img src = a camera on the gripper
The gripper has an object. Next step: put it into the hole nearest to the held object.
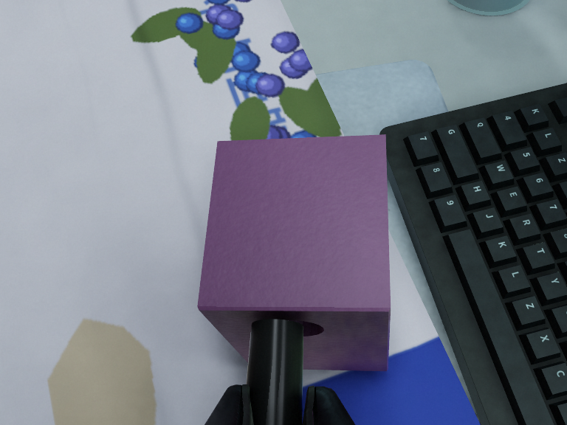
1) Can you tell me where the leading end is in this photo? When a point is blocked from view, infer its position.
[277, 325]

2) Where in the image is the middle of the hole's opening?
[293, 328]

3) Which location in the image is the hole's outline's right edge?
[324, 330]

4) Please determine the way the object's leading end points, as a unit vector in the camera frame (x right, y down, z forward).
[0.05, -0.91, 0.41]

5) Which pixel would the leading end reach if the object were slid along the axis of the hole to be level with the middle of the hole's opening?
[277, 319]

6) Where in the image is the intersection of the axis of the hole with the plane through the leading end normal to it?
[293, 334]

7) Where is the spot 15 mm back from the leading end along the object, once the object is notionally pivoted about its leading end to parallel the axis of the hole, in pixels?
[272, 416]

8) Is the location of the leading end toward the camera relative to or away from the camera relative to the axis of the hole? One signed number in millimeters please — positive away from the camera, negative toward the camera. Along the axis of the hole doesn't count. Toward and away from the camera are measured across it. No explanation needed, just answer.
-5.7

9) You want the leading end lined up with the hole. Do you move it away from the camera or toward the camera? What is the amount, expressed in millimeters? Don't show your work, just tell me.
away, 5.7 mm

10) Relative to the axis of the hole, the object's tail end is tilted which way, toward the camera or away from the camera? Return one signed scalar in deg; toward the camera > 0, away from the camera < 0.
-2

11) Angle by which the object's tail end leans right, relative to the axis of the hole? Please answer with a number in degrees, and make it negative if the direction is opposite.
0

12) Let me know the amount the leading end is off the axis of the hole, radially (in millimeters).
6.4 mm
